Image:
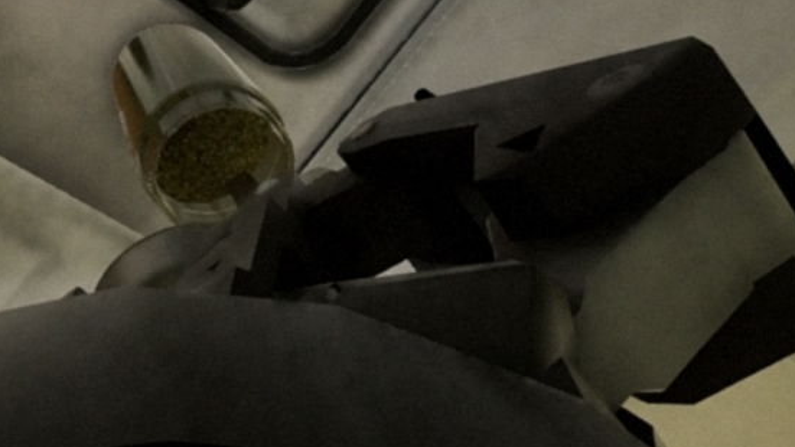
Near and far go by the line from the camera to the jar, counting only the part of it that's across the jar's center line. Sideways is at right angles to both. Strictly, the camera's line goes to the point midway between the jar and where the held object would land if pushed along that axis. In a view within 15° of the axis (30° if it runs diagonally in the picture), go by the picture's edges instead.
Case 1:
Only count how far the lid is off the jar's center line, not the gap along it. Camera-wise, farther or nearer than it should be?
Farther

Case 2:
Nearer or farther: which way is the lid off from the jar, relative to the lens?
Farther

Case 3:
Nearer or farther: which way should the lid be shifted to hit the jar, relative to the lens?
Nearer

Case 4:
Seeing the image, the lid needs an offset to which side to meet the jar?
The right

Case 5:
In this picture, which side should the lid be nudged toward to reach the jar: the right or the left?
It should be nudged toward the right.
